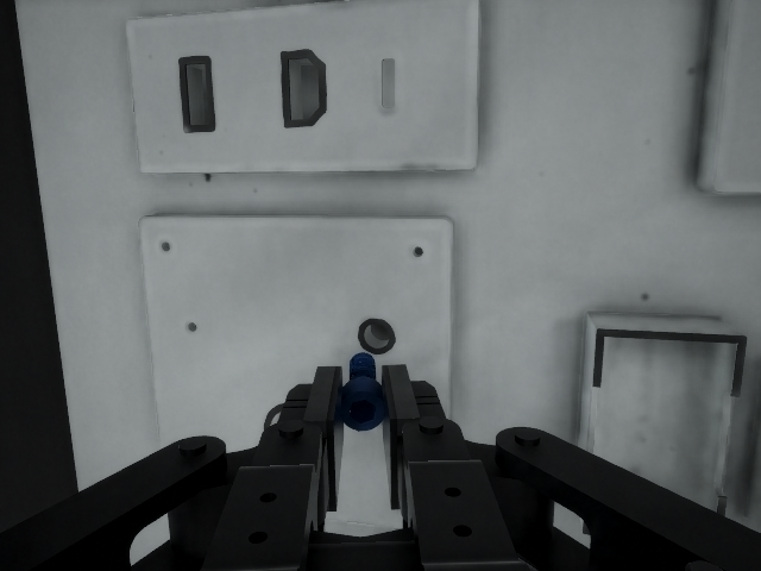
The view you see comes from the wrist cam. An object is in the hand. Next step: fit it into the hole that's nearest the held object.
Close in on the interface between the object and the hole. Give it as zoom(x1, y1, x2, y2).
zoom(290, 310, 410, 430)
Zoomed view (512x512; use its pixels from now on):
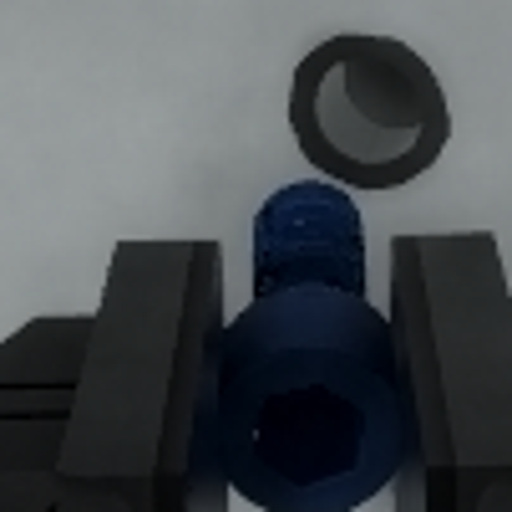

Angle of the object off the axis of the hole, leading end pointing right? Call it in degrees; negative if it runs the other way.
-14

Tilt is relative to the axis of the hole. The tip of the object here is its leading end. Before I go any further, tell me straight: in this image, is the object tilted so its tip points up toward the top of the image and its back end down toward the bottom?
Yes

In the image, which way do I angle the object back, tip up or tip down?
Tip down

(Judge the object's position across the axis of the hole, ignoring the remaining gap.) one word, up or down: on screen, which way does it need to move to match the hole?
up

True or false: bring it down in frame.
False

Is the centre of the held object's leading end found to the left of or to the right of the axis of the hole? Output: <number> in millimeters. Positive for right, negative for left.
-1.9
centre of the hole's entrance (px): [367, 112]
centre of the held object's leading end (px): [308, 226]
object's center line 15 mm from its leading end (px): [308, 328]
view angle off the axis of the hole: 21°
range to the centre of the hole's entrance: 18.7 cm
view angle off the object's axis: 27°
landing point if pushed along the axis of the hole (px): [343, 179]
